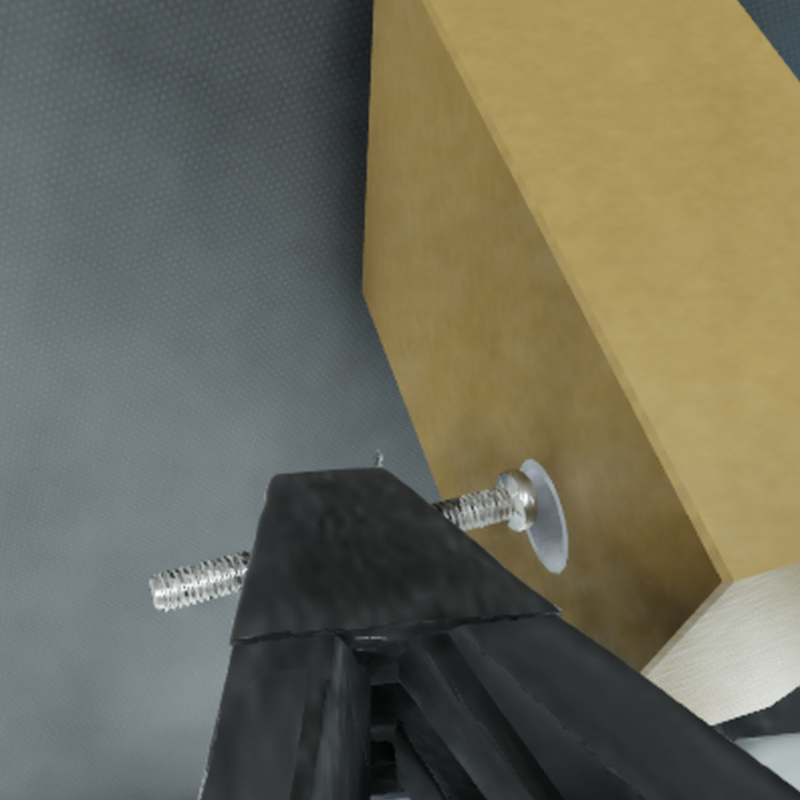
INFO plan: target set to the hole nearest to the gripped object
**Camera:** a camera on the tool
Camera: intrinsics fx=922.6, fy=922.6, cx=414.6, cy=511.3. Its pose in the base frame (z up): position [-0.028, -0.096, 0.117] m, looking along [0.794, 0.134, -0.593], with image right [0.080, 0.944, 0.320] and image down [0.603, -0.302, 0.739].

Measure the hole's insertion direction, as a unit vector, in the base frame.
[0.10, 0.99, 0.00]
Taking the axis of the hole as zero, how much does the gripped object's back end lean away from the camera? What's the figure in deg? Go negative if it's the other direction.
-5
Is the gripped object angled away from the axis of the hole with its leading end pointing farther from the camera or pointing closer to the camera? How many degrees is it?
5 deg farther
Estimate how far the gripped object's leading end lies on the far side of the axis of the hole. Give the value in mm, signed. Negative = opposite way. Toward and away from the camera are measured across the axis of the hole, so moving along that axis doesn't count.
-5
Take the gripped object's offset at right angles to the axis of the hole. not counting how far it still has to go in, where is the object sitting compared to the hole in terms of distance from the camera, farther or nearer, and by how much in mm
nearer, 5 mm
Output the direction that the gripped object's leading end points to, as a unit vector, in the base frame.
[0.17, 0.98, -0.06]
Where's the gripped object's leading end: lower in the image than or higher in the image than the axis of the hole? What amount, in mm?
3 mm higher
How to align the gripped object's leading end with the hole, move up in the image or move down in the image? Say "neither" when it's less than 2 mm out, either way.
Down
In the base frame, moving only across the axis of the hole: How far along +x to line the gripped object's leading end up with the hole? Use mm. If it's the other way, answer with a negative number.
6
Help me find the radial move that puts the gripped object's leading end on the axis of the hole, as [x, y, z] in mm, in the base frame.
[5.7, -0.6, -0.9]
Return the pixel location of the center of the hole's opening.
(542, 516)
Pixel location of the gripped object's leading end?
(530, 496)
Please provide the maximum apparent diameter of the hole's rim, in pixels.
96
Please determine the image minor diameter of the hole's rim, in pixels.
33
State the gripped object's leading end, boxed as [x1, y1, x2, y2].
[516, 466, 545, 525]
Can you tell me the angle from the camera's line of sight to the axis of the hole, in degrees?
70
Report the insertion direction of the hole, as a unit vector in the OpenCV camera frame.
[0.95, -0.24, 0.21]
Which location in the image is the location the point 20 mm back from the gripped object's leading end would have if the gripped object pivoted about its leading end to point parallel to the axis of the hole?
(361, 539)
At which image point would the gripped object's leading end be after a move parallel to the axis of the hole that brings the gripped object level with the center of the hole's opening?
(551, 490)
